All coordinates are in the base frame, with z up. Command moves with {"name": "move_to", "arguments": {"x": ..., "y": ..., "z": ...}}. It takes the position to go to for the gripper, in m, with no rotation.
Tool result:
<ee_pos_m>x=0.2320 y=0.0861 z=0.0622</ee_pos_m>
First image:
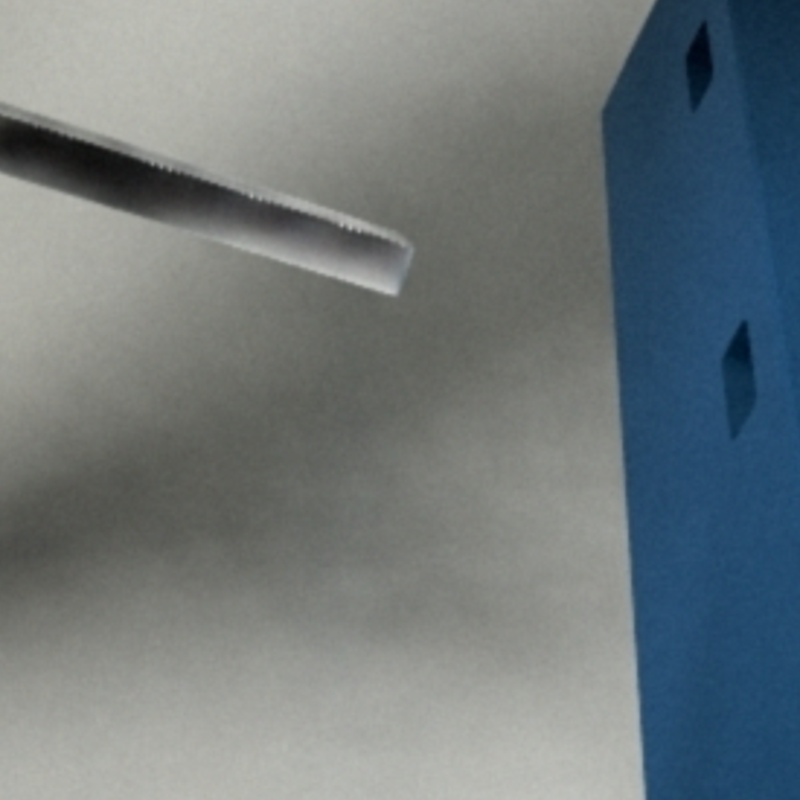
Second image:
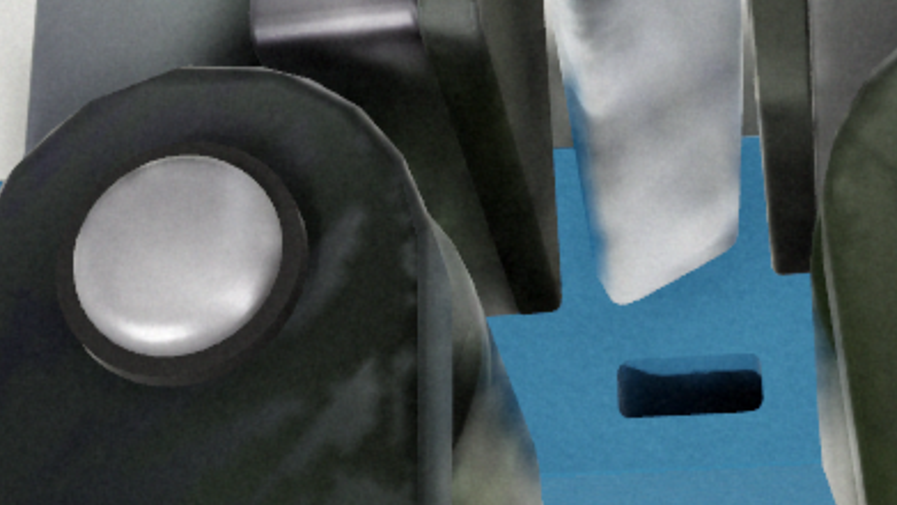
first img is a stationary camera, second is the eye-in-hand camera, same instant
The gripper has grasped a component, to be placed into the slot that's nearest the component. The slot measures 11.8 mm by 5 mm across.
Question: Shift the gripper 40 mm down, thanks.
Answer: {"name": "move_to", "arguments": {"x": 0.2320, "y": 0.0861, "z": 0.0222}}
